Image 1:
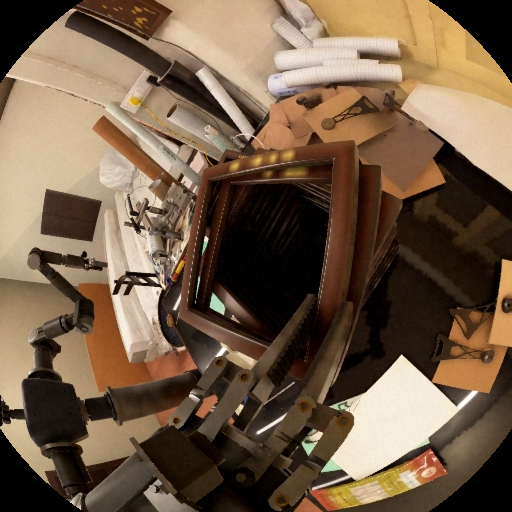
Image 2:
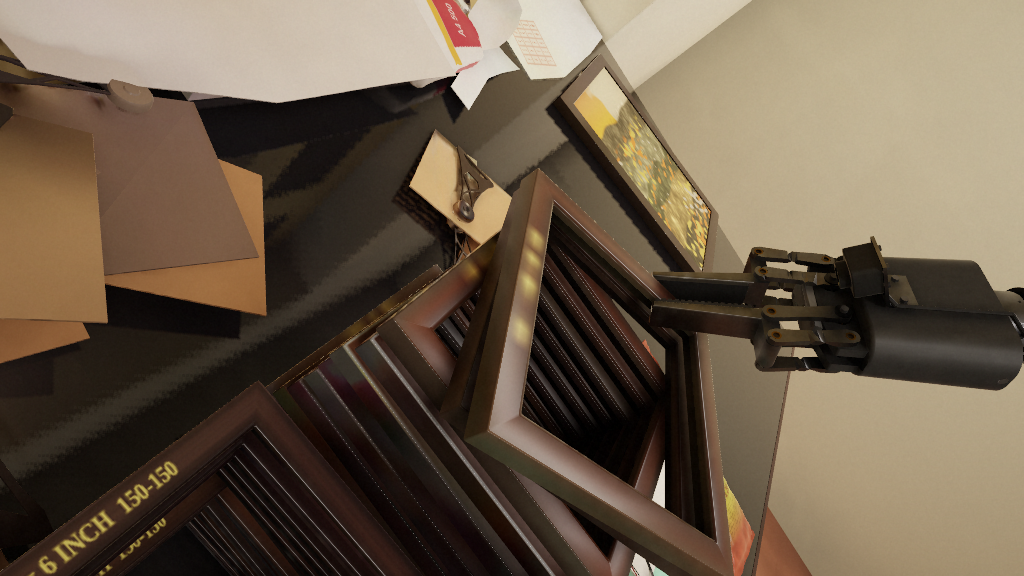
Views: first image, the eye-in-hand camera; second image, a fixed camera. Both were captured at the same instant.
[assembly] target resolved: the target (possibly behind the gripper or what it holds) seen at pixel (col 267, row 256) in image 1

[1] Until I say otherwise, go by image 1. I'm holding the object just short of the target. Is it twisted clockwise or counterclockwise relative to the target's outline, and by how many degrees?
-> Counterclockwise, 4 degrees.

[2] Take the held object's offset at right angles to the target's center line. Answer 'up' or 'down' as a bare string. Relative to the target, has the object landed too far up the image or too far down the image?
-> up

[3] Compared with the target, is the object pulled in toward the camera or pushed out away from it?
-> Pushed out
